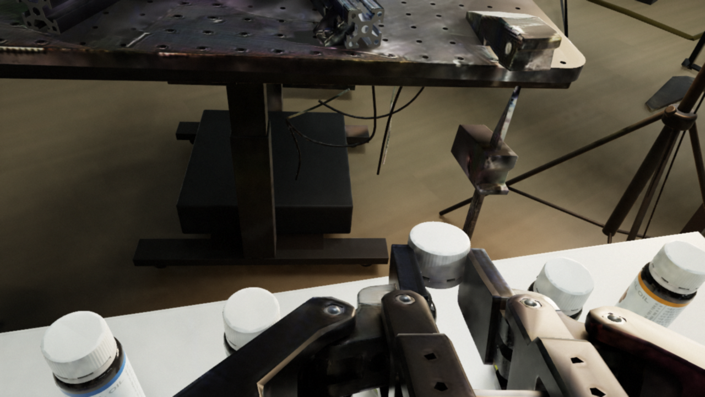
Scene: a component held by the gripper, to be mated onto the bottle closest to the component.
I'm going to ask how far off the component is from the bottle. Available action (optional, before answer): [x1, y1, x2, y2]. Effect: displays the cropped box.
[310, 177, 530, 397]
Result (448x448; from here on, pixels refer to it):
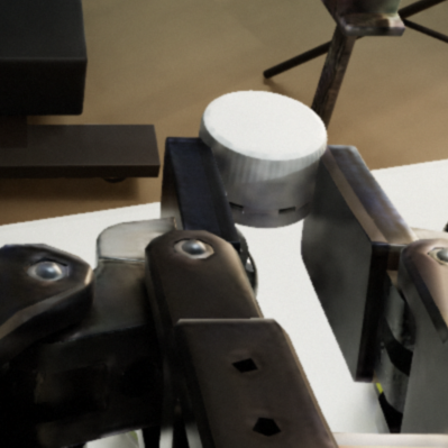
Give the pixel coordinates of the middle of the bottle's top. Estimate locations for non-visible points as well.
(208, 246)
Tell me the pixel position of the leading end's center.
(253, 188)
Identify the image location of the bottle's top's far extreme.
(217, 216)
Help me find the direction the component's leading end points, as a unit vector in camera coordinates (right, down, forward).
[-0.05, 0.86, 0.50]
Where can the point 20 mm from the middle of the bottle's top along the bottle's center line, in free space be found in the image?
(225, 182)
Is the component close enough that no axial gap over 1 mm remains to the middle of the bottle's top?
No
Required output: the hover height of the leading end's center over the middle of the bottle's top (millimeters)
30.6 mm
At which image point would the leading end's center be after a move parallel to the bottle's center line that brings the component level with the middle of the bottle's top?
(224, 289)
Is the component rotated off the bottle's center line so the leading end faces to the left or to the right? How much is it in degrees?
Right, 5°
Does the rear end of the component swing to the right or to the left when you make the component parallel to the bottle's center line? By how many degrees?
Right, 5°
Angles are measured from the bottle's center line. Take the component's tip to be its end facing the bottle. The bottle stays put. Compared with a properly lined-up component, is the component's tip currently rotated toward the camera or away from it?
The tip is rotated 11° toward the camera.
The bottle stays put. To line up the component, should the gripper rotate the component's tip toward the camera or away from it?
Rotate the tip 11° away from the camera.
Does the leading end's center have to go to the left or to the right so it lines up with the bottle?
Left
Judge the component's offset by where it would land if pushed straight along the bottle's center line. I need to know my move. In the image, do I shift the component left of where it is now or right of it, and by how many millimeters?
Left of it, 5.0 mm
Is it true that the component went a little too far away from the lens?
No
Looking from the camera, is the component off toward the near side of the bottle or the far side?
Near side
